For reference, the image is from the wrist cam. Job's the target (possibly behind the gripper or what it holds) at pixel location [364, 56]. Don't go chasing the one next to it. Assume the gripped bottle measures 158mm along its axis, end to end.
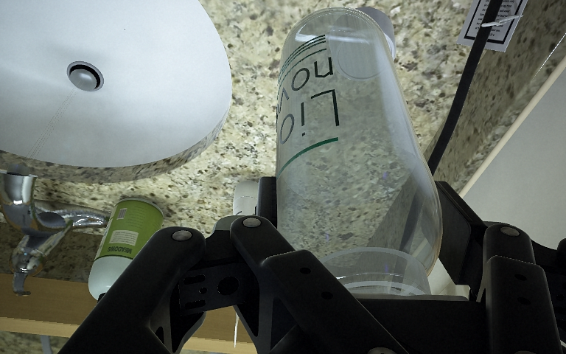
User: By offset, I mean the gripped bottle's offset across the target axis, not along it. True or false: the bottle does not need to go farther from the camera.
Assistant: False
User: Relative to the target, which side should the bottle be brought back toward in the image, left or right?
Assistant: Right
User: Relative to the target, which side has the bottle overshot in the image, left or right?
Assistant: Left
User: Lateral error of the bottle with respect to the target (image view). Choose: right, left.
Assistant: Left
